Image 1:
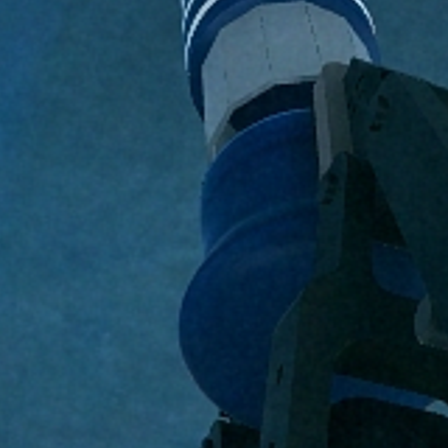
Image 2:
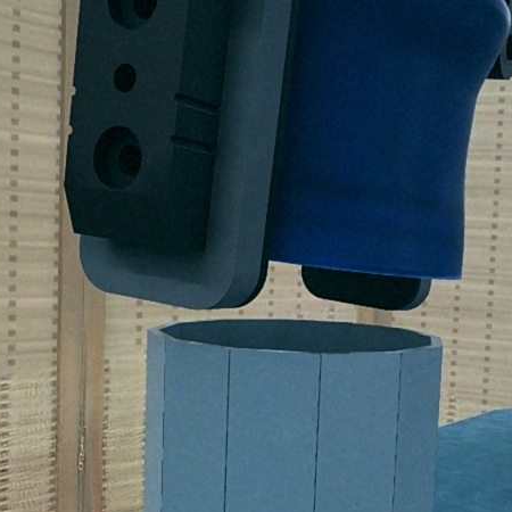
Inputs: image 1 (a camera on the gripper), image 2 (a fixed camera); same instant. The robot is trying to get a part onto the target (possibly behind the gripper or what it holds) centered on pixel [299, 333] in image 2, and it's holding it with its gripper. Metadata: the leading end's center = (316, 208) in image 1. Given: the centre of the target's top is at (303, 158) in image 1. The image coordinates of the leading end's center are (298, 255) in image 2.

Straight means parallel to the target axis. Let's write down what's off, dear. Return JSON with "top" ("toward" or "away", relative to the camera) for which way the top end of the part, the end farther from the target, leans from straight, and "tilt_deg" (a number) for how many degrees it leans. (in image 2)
{"top": "toward", "tilt_deg": 2}

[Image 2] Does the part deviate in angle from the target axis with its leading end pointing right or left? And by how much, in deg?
Left, 5°

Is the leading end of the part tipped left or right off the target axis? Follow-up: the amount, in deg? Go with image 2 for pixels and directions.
Left, 5°

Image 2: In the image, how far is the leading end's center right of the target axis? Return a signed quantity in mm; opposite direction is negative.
-0.5

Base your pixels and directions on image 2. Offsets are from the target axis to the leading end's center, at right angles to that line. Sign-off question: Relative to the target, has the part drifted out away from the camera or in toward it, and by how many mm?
Out away from the camera, 5.0 mm

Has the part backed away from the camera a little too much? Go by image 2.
Yes
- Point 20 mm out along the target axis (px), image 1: (315, 218)
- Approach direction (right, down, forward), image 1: [-0.10, -0.47, 0.88]
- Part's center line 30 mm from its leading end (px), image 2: (325, 41)
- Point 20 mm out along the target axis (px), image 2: (305, 187)
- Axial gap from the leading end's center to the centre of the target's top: 10.7 mm
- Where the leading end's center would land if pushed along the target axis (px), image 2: (295, 329)
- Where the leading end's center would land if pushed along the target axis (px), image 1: (309, 177)
